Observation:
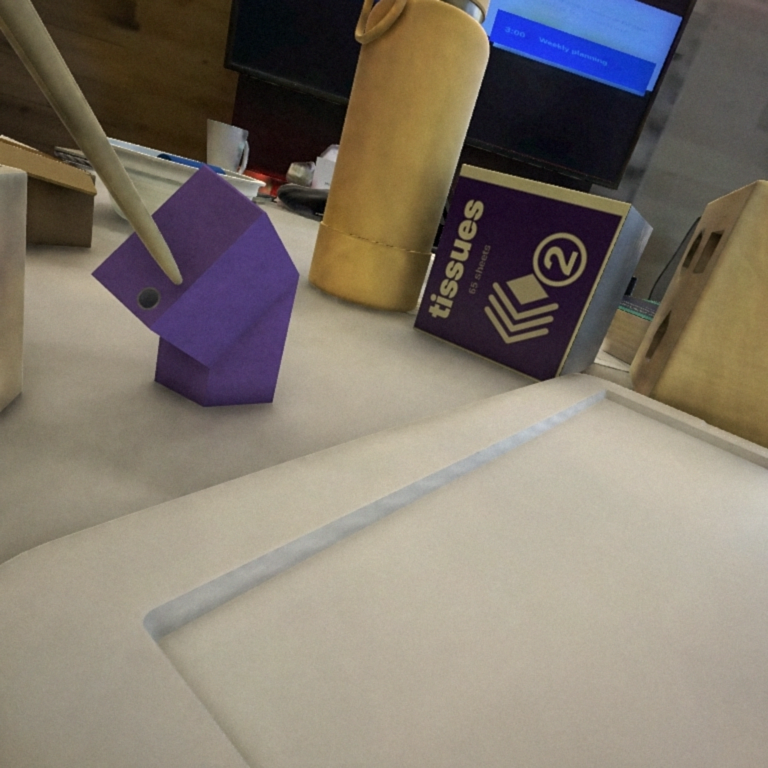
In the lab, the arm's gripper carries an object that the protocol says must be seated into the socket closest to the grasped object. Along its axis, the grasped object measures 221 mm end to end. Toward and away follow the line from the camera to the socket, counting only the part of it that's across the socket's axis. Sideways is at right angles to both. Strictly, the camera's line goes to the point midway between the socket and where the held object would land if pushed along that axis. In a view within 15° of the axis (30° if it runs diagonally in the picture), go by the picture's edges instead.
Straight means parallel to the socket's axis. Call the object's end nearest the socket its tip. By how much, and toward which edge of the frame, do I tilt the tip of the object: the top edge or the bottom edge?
8° toward the top edge

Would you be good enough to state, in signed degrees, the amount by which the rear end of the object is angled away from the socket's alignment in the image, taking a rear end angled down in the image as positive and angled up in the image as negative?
-8°

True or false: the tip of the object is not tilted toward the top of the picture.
True

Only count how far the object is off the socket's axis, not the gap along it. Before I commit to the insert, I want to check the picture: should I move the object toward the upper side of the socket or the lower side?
Move it toward the lower side in the picture.

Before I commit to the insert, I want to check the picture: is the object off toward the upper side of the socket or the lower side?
It's off toward the upper side in the picture.

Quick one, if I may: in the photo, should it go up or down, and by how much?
Down, 8 mm

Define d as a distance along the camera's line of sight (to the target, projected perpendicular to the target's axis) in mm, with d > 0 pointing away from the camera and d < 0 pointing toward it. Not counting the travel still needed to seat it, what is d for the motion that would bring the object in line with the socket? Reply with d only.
4

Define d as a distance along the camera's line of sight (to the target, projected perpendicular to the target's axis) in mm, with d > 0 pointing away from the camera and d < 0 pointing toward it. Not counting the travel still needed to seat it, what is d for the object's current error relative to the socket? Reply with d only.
-4

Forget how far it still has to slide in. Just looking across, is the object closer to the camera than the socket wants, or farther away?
closer

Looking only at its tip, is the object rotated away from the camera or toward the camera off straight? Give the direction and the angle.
Away from the camera, 9°

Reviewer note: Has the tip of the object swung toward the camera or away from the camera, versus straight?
The tip has swung 9° away from the camera.
